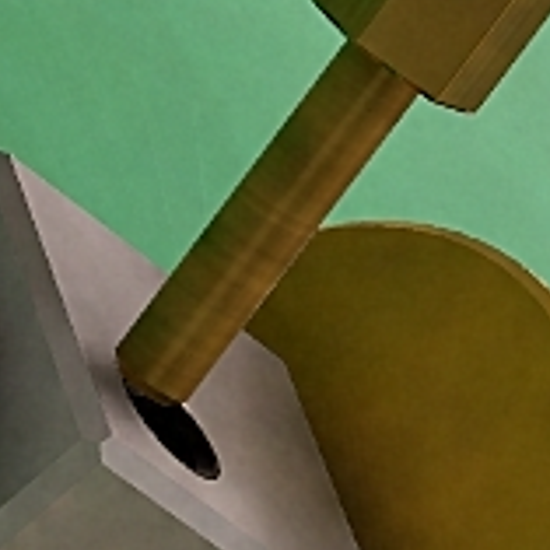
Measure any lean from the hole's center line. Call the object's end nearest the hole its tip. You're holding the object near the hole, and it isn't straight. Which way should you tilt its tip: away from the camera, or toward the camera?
away
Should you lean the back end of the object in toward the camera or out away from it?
toward
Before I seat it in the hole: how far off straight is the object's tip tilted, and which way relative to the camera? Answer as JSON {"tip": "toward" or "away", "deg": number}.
{"tip": "toward", "deg": 6}
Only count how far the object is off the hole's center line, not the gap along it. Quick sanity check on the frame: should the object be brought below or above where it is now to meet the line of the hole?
Below
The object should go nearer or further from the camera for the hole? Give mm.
Further, 2.5 mm.
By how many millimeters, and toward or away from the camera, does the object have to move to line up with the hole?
2.5 mm away from the camera.
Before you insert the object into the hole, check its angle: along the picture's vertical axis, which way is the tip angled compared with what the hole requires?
Down
